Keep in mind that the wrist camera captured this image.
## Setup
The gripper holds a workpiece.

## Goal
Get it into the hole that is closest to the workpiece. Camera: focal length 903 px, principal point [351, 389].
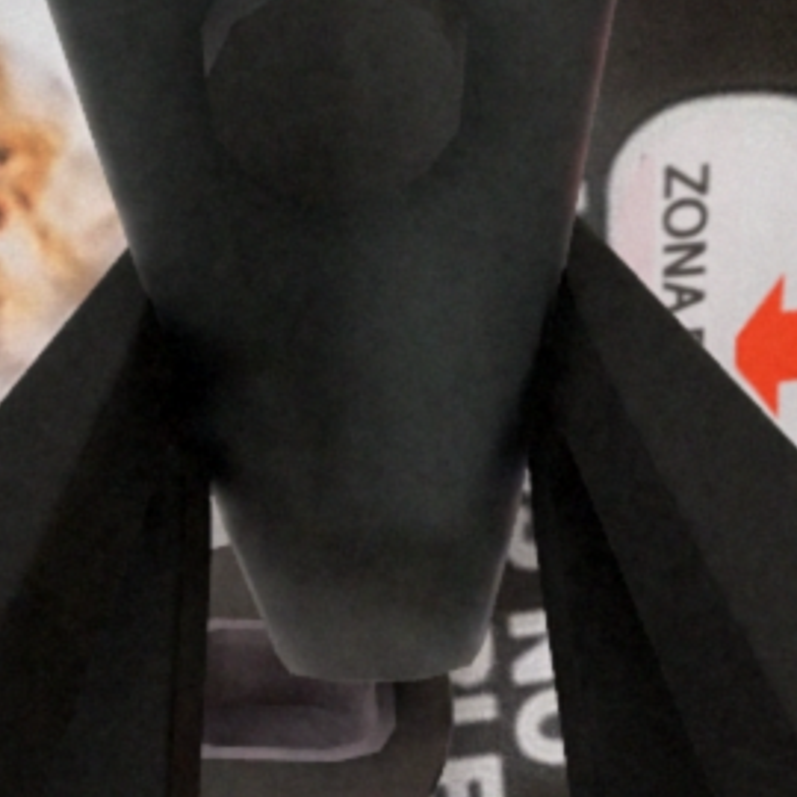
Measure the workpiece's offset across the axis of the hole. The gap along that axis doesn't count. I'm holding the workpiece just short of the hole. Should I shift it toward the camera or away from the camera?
I should shift it toward the camera.
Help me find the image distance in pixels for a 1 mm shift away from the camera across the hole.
7.3
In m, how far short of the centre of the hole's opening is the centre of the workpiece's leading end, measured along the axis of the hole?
0.0049 m
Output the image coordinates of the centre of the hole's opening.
[272, 686]
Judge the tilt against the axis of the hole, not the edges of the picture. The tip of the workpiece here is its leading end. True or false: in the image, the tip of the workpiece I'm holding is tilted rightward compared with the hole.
True
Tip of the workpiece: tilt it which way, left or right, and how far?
7° to the left
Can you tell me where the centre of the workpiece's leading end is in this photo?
[379, 643]
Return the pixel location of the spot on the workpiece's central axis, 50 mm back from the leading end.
[366, 414]
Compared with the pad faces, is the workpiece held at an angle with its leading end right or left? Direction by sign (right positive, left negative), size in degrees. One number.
0
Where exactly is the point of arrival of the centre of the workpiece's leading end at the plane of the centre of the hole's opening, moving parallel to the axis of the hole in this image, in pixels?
[375, 663]
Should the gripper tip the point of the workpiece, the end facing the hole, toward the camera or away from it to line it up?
Toward the camera
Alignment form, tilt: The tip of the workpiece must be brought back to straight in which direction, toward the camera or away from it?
The tip must be brought back 10° toward the camera.
